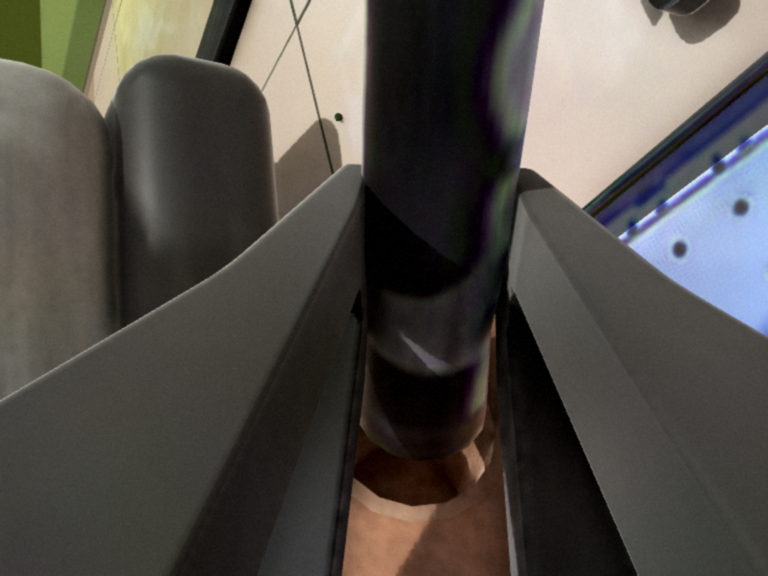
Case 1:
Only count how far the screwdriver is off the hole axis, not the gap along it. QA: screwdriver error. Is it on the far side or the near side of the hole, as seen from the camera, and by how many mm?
Far side, 1.3 mm

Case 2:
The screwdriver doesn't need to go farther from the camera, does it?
No, it doesn't.

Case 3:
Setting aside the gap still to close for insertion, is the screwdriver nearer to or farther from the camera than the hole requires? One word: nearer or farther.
farther

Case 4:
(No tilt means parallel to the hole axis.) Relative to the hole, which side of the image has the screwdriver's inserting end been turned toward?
Right

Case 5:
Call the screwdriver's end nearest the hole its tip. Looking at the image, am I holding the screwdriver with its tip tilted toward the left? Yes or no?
No

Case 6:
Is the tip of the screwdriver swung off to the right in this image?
Yes.

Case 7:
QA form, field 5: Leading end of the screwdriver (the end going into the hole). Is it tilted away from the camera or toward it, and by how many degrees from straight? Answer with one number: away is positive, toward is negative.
-9°

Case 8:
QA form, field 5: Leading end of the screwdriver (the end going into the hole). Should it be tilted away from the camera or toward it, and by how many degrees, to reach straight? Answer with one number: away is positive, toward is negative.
9°
